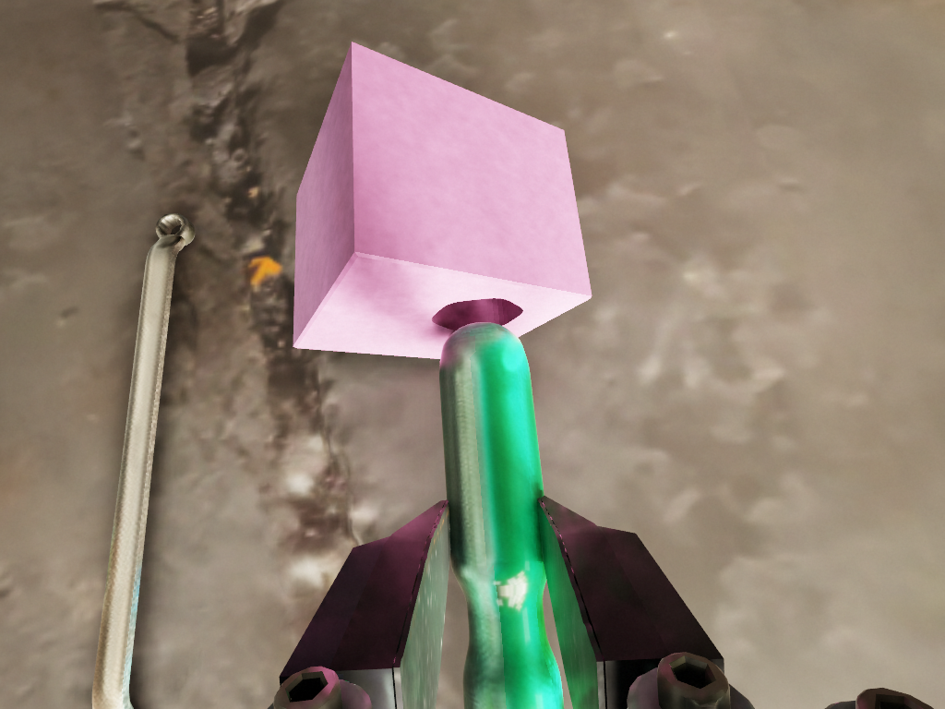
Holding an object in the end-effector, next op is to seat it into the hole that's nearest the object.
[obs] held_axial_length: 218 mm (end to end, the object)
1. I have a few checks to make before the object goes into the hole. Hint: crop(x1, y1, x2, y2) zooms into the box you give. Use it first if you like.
crop(300, 269, 740, 709)
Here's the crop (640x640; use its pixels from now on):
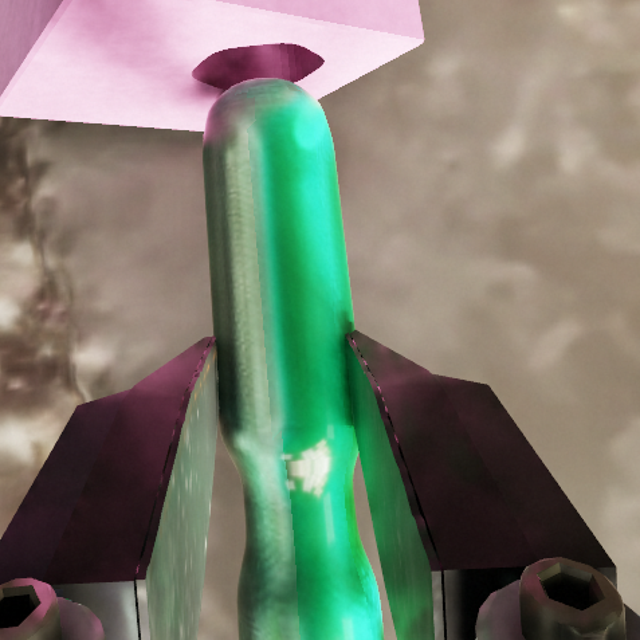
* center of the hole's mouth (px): [257, 68]
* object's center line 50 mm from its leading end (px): [288, 400]
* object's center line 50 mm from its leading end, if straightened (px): [290, 401]
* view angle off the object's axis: 71°
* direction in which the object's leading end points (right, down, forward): [-0.08, -0.96, 0.27]
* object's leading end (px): [260, 82]
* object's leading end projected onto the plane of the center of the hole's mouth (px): [259, 72]
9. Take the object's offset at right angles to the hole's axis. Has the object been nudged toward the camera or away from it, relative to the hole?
Away from it
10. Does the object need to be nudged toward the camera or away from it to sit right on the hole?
Toward it
